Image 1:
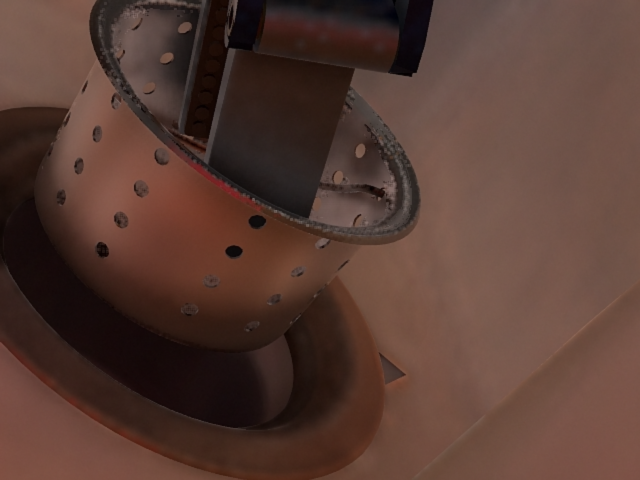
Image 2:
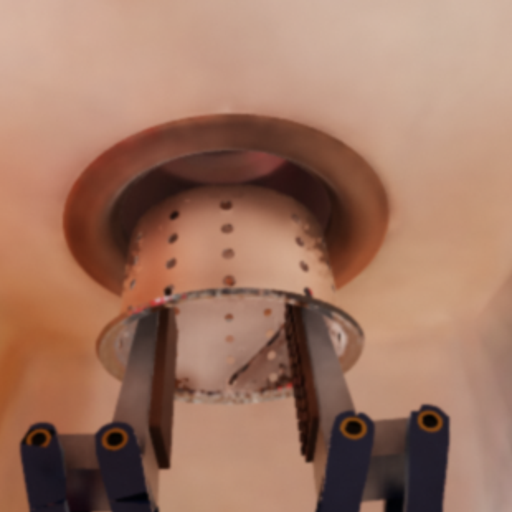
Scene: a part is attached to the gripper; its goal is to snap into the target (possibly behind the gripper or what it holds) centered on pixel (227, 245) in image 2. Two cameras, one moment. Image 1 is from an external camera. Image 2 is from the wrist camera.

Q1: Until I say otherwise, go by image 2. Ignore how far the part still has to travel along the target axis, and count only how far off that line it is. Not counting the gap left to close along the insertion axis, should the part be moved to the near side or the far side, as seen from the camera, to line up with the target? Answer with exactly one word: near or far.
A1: far
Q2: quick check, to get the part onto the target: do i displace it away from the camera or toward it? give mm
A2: away from the camera, 6 mm
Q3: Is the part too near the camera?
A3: Yes
